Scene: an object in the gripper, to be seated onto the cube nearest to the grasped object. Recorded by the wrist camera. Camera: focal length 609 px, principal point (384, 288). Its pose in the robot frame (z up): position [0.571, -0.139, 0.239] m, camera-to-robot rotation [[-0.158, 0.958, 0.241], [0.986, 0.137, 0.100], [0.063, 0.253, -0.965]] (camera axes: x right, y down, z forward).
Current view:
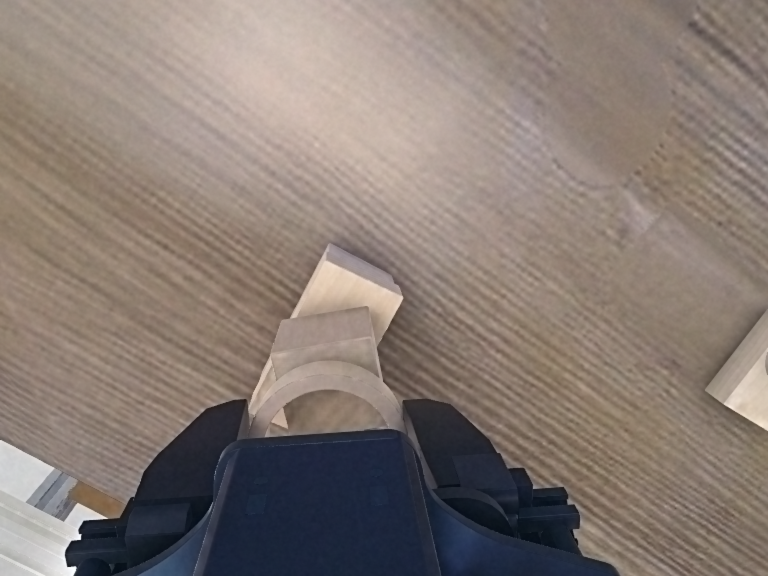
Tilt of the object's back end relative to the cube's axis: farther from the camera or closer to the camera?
closer

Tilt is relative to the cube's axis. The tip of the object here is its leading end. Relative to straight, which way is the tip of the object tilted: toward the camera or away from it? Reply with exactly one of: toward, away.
away

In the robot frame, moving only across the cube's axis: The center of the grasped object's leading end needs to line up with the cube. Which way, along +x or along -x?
-x

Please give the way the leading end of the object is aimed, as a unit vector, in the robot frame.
[0.14, 0.02, -0.99]

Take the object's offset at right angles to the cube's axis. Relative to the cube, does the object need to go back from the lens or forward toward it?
Forward toward the lens, 9.3 mm.

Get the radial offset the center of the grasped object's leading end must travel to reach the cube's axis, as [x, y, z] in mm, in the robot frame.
[-9.3, -1.3, 0.0]

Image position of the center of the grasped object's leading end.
(330, 432)

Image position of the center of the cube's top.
(330, 390)

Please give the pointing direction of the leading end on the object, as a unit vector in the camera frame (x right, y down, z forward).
[-0.07, -0.11, 0.99]

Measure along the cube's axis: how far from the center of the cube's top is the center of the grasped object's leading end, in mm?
7.1 mm

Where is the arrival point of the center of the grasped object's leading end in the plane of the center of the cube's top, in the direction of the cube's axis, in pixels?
(330, 420)
